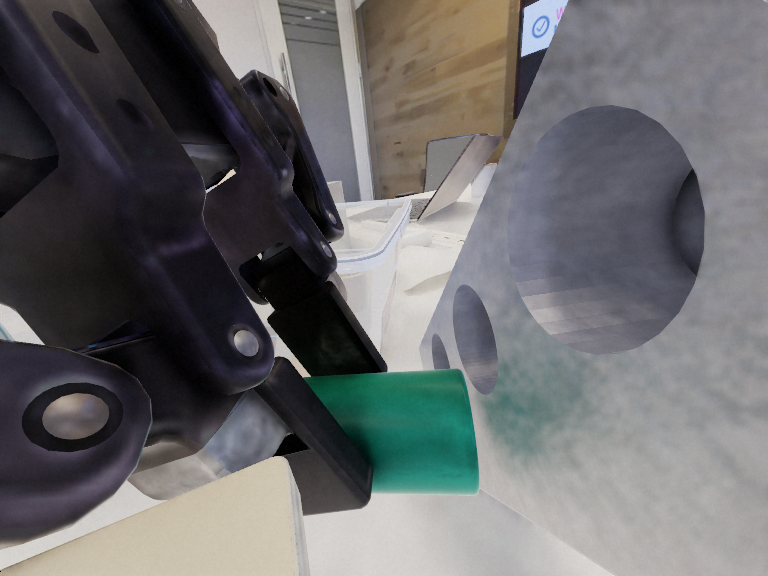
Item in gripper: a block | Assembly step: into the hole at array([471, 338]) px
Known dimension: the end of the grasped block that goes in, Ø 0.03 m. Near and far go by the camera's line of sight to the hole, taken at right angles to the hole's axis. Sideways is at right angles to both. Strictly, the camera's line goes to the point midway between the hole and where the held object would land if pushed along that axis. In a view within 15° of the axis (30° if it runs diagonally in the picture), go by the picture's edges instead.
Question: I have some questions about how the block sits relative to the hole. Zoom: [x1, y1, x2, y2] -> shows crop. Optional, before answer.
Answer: [250, 106, 720, 576]
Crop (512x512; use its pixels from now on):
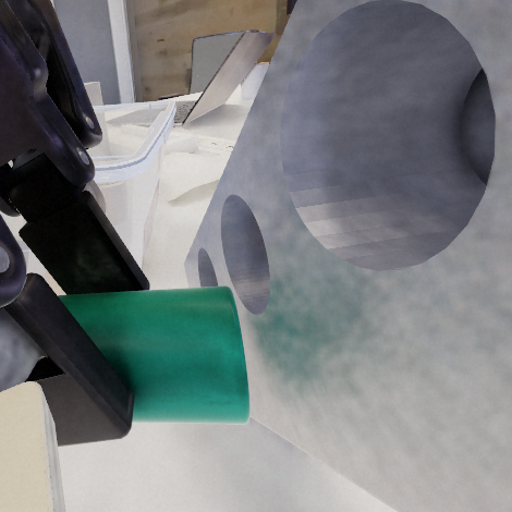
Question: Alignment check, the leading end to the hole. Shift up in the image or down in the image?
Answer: up
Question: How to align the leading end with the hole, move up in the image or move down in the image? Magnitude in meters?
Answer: 0.023 m up
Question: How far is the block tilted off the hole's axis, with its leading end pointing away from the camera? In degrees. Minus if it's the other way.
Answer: -11
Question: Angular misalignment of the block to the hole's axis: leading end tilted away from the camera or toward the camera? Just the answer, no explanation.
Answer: toward
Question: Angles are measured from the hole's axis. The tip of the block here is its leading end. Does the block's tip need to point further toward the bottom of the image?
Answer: No
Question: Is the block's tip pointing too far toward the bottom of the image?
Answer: Yes
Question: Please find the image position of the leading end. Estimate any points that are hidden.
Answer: (238, 348)
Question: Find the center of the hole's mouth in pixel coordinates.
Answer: (240, 252)
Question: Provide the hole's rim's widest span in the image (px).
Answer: 123
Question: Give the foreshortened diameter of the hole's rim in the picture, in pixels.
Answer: 42
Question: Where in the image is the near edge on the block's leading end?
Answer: (246, 357)
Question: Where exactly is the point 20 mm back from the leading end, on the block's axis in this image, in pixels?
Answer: (157, 350)
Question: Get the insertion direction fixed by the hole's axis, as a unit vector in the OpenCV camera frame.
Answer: [0.99, -0.14, 0.07]
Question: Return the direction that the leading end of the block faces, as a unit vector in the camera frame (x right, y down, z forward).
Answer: [0.98, -0.10, -0.16]
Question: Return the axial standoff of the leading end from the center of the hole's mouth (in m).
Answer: 0.006
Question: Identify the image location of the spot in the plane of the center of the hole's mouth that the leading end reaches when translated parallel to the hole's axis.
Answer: (264, 344)
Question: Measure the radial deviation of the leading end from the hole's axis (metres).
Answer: 0.023
